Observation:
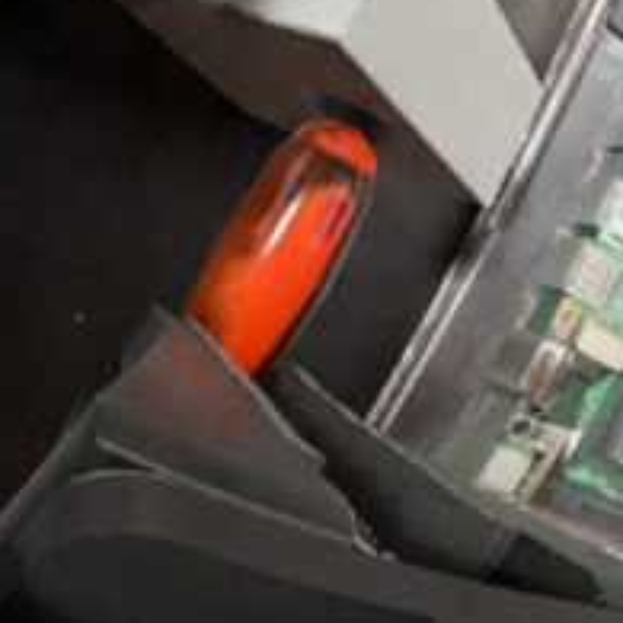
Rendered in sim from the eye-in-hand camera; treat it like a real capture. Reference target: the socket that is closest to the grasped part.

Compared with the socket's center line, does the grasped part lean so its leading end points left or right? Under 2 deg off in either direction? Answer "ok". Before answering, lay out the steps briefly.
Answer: Leading end at (348, 129)
30 mm back along its center line: (259, 288)
If it were straight, that would be at (258, 288)
The difference has a component of 0.2 px right
At about 6.29 px/mm, that's 0.2 / 6.29 = 0.0 mm
Its tail end leans asin(0.0 / 30) = 0° that way
Final answer: ok
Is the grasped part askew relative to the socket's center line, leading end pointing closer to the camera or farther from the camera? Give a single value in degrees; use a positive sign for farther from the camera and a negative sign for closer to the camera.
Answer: 0
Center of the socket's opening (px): (354, 119)
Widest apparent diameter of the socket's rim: 119 px
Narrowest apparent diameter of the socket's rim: 25 px
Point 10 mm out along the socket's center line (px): (325, 171)
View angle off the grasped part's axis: 79 deg
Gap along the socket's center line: 2.3 mm
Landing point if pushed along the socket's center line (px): (355, 117)
